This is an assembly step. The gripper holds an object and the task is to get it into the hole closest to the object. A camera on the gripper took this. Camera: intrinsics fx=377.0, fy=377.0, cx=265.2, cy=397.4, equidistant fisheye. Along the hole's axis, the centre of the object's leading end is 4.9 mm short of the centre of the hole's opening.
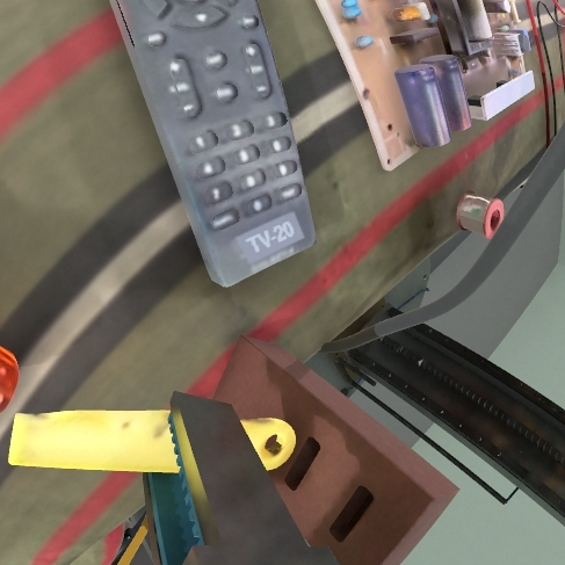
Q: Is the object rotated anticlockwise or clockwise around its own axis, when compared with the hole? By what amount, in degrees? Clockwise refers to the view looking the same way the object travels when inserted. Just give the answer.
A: anticlockwise, 9 degrees
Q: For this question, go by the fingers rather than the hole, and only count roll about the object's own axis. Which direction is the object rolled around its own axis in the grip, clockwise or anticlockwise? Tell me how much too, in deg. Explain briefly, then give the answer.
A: Across its leading end, its midline runs from (287, 457) to (296, 433)
Square in the fingers, that would run from (286, 455) to (298, 435)
So it's rolled about 13° anticlockwise
So: anticlockwise, 13 degrees
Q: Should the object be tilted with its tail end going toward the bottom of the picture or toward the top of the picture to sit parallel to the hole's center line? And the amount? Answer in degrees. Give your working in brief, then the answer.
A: Leading end at (292, 445)
50 mm back along its center line: (155, 443)
If it were straight, that would be at (161, 441)
The difference has a component of 1.6 px toward the bottom of the picture
At about 3.74 px/mm, that's 1.6 / 3.74 = 0.4 mm
Its tail end leans asin(0.4 / 50) = 0° that way
So: 0 degrees
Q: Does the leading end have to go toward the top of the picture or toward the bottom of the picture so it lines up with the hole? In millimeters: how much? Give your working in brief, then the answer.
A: Leading end at (292, 445), hole at (301, 464)
Gap along the axis ≈ 4.9 mm
Pushed straight in, it lands at (301, 445)
Its miss has a component of 18.6 px toward the top of the picture
Scale that way ≈ 2.81 px/mm
Offset = 18.6 / 2.81 = 6.6 mm
So: down, 6.6 mm
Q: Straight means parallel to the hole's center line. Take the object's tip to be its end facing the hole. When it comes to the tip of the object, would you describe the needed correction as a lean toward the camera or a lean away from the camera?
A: Away
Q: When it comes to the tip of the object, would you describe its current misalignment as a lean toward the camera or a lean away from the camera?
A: Toward
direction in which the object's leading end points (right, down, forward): [0.78, 0.08, 0.62]
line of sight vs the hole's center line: 41 degrees
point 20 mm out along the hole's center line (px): (260, 465)
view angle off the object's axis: 47 degrees
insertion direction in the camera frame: [0.73, 0.10, 0.68]
